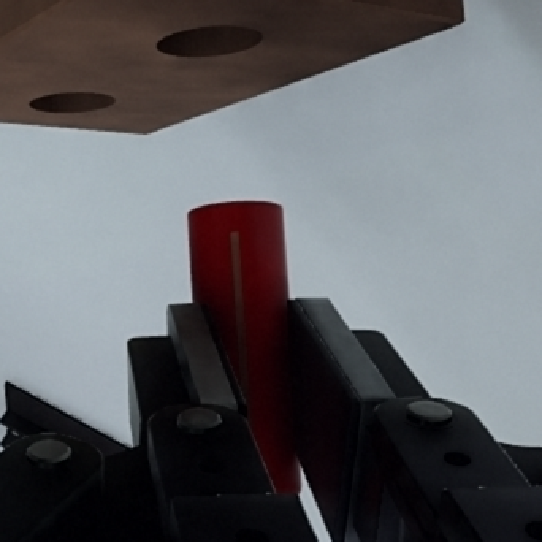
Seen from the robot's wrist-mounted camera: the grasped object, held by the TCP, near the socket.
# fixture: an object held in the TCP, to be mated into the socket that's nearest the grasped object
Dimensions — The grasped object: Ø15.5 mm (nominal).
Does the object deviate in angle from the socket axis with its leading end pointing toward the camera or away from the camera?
away
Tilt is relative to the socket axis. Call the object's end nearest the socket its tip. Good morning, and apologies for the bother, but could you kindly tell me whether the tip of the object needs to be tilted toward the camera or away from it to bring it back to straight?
Toward
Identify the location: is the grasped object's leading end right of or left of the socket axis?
right
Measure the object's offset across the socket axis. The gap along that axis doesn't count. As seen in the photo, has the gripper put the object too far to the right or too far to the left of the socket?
It has put it too far to the right.
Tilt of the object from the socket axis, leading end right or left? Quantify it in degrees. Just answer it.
0 degrees
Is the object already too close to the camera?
No
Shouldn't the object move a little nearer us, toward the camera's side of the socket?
Yes
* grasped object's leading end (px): (234, 209)
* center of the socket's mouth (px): (209, 42)
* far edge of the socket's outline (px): (210, 56)
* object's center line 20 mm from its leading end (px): (242, 332)
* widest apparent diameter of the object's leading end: 97 px
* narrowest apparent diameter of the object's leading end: 18 px
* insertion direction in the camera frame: [-0.04, -0.99, 0.11]
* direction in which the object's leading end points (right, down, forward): [-0.03, -0.98, 0.17]
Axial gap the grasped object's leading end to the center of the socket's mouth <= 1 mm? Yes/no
no
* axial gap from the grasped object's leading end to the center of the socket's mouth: 25.2 mm
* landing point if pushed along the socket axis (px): (225, 58)
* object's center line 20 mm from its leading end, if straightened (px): (241, 333)
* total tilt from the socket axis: 3 degrees
